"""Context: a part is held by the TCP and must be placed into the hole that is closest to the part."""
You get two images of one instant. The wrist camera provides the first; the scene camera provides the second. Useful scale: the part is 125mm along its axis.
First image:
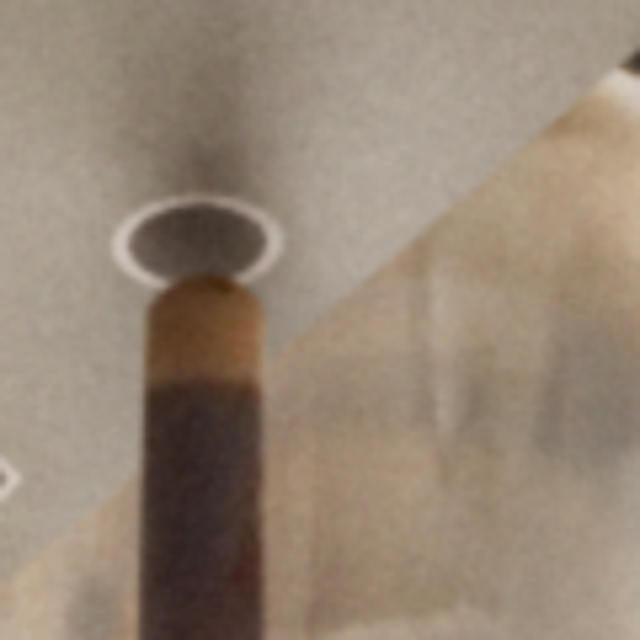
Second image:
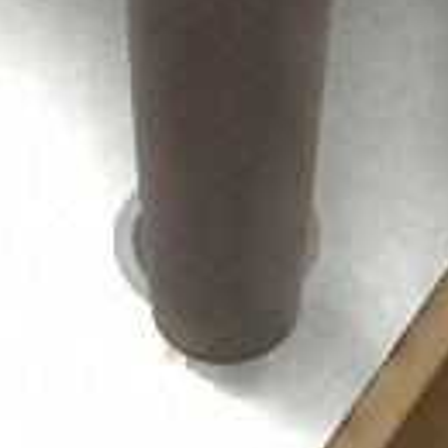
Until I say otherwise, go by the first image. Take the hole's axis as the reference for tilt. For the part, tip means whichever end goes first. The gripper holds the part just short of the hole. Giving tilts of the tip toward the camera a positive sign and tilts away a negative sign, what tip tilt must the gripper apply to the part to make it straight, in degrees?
+3.1°

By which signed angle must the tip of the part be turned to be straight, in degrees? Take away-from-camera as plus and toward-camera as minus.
-3.1°

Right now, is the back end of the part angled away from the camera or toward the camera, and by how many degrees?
Toward the camera, 3.1 degrees

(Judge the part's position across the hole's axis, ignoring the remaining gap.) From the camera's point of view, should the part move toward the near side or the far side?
Toward the near side.

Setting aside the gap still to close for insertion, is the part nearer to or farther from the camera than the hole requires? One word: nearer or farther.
farther

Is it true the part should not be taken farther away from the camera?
Yes
